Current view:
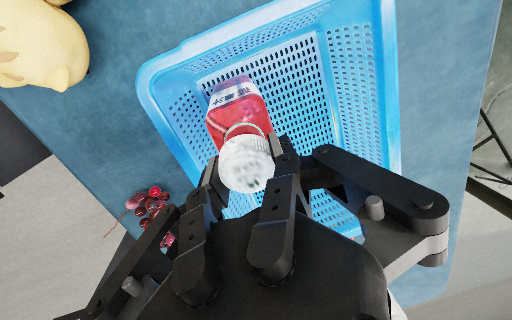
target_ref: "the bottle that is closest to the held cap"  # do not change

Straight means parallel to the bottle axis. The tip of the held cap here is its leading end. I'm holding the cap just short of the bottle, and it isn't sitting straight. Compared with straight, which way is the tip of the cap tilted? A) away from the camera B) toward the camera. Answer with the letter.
B

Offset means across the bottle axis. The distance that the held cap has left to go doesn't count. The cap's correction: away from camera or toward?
Away from the camera.

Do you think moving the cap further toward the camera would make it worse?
Yes
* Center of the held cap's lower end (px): x=247, y=158
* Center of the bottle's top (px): x=246, y=152
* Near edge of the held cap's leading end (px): x=242, y=134
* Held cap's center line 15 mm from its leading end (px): x=248, y=171
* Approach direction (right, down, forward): [-0.12, -0.48, 0.87]
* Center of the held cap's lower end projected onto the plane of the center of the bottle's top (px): x=245, y=150
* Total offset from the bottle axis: 2.1 mm
